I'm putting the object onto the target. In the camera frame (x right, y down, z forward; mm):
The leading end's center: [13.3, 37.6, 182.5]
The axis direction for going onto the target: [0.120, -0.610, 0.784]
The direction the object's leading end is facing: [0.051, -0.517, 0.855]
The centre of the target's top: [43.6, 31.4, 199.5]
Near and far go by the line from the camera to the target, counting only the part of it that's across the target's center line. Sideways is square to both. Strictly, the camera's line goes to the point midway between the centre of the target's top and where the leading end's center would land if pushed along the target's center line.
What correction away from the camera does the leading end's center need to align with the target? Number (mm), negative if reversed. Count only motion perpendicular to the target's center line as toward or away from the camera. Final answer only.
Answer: 7.9
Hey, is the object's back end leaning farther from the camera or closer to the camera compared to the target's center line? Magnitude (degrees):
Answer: 6 degrees closer
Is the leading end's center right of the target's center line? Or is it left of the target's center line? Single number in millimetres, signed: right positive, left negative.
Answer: -27.4
